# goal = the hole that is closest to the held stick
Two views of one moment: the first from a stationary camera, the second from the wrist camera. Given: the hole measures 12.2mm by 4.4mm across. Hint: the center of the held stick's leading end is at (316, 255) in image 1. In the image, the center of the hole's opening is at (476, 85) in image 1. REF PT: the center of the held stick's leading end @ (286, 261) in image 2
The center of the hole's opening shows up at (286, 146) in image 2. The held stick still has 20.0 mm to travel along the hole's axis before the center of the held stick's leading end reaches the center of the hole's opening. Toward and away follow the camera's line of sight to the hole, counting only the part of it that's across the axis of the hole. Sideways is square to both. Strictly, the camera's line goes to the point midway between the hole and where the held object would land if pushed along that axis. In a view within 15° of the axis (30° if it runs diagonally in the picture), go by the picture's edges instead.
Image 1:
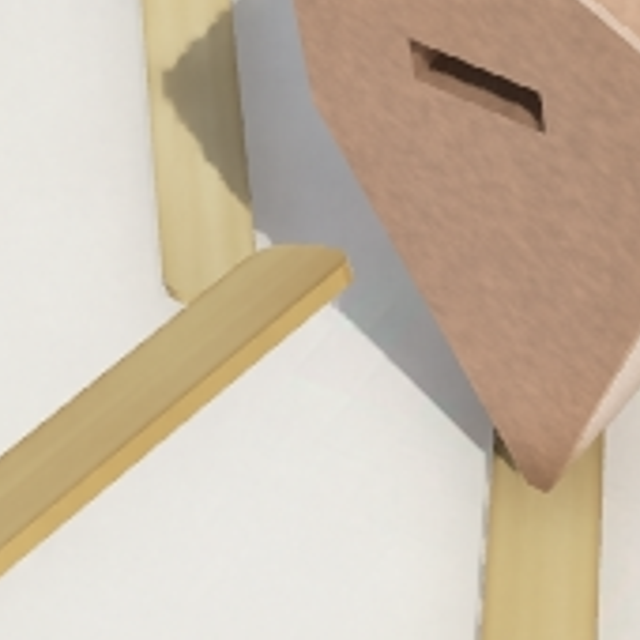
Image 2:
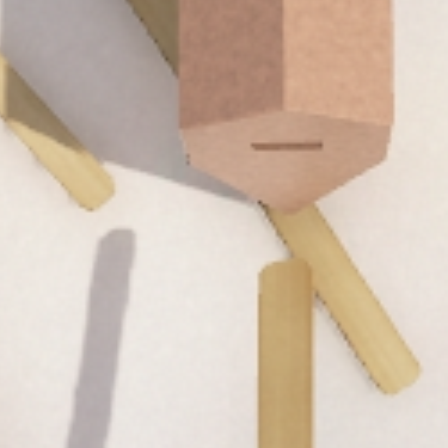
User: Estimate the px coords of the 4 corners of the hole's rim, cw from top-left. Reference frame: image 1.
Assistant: (408, 37), (540, 92), (545, 134), (415, 79)
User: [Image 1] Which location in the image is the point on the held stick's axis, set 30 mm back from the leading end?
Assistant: (44, 479)
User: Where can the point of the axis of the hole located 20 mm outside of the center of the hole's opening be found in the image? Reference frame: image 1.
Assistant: (319, 256)
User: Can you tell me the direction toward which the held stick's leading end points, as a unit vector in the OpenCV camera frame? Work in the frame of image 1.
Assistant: [0.61, -0.51, 0.61]
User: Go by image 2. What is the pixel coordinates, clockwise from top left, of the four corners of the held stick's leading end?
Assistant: (260, 263), (308, 255), (312, 259), (264, 266)
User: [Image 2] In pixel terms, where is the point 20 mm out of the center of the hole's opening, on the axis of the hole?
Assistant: (287, 261)
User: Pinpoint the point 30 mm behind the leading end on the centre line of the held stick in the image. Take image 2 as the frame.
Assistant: (285, 430)
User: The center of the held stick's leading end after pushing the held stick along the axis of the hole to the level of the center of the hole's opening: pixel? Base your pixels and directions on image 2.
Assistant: (285, 146)
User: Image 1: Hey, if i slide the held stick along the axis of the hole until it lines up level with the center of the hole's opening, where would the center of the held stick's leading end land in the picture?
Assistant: (474, 84)
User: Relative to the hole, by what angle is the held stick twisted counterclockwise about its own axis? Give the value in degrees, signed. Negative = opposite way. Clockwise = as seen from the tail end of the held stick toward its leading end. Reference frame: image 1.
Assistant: 20
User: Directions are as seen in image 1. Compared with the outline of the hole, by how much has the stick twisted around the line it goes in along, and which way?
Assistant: Anticlockwise, 20°.
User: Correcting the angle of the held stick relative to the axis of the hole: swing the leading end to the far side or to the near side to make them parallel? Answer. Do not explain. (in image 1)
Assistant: Near side
